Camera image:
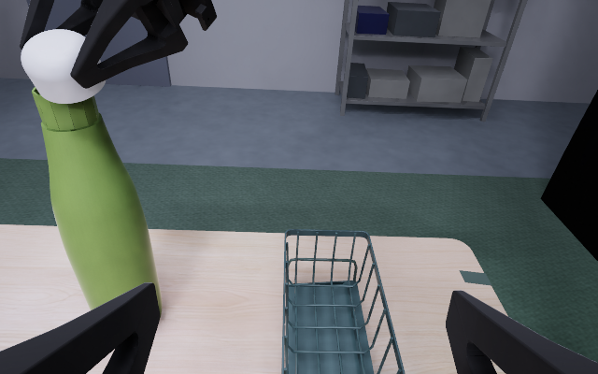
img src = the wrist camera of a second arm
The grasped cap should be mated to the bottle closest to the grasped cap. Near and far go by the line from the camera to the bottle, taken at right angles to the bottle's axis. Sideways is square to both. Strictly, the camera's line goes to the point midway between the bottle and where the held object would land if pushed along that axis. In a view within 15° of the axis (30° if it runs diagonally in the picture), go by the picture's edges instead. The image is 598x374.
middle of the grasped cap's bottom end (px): (72, 81)
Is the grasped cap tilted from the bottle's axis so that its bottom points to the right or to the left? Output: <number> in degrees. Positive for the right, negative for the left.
+10
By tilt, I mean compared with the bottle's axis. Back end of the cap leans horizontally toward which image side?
Left
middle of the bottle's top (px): (62, 87)
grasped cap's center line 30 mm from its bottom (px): (52, 43)
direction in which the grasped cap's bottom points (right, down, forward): [-0.07, 0.55, 0.83]
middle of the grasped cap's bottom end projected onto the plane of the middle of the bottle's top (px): (76, 93)
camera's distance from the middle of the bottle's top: 32.9 cm
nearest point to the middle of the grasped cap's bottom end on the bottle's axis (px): (58, 75)
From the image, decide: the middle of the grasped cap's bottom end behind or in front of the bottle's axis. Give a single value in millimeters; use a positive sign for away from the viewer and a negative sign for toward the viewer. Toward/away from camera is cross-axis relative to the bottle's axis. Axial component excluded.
-15.3
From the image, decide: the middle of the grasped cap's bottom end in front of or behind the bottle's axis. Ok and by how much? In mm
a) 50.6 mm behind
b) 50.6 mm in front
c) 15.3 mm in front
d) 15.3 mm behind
c
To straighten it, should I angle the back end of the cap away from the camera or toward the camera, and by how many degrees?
Away from the camera, 20 degrees
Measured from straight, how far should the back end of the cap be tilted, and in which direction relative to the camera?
20°, away from the camera
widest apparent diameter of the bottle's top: 59 px
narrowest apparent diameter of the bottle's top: 17 px
